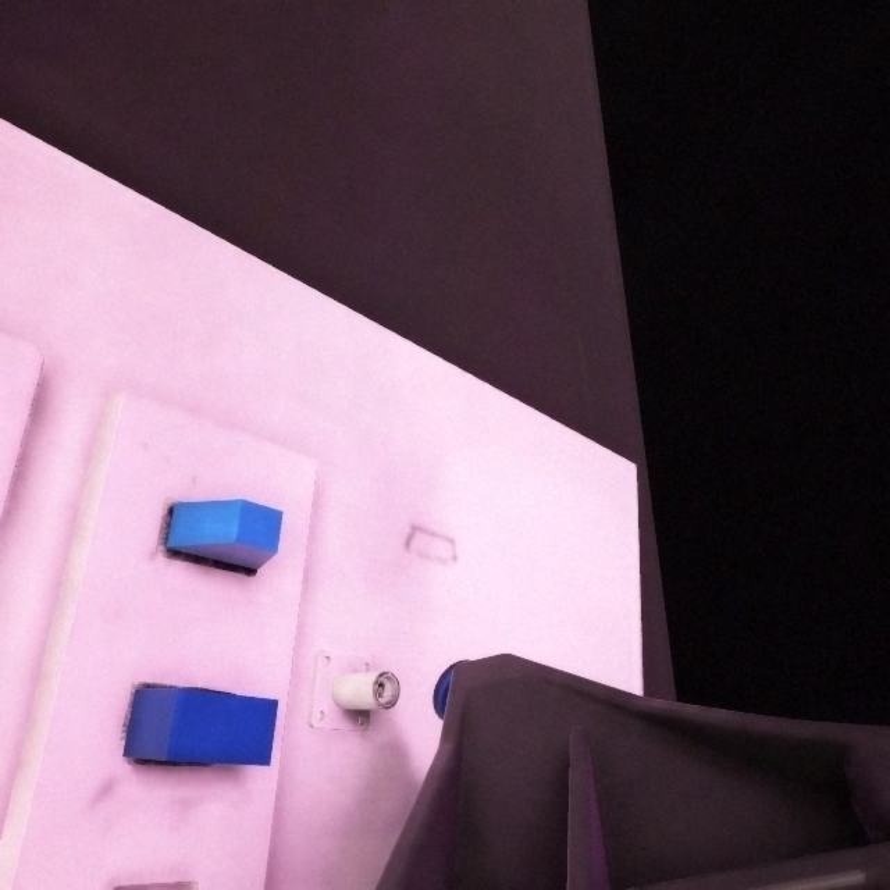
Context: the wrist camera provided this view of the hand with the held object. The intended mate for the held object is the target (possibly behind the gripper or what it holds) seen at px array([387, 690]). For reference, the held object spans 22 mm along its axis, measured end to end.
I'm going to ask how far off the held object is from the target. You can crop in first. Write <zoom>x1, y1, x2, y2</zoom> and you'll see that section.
<zoom>330, 590, 520, 780</zoom>
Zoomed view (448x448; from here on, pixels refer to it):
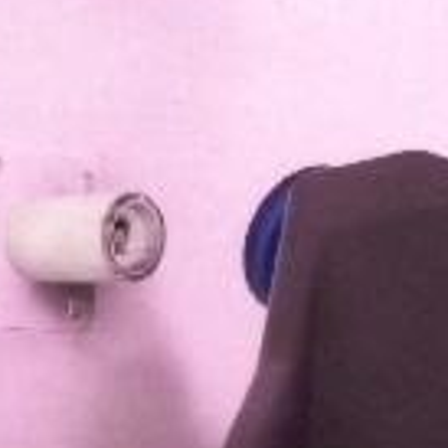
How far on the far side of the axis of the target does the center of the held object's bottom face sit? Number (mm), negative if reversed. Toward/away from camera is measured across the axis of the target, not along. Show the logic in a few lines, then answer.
Leading end at (303, 237), target at (136, 236)
Gap along the axis ≈ 21.7 mm
Pushed straight on, it lands at (138, 240)
Its miss has a component of 1.4 px away from the camera
Scale that way ≈ 7.65 px/mm
Offset = 1.4 / 7.65 = 0.2 mm
Answer: +0.2
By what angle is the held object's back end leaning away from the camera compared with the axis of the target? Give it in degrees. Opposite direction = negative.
-9
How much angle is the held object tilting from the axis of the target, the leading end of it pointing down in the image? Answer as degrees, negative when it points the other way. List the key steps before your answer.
Leading end at (303, 237)
10 mm back along its center line: (371, 281)
If it were straight, that would be at (389, 236)
The difference has a component of 44.8 px down in the image
At about 12.33 px/mm, that's 44.8 / 12.33 = 3.6 mm
Its back end leans asin(3.6 / 10) = 21° that way, so its leading end points up in the image
Answer: -21
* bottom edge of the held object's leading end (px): (287, 312)
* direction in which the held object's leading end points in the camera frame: [-0.57, -0.12, 0.81]
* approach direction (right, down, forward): [-0.72, 0.21, 0.66]
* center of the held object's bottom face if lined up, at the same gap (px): (301, 233)
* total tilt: 23°
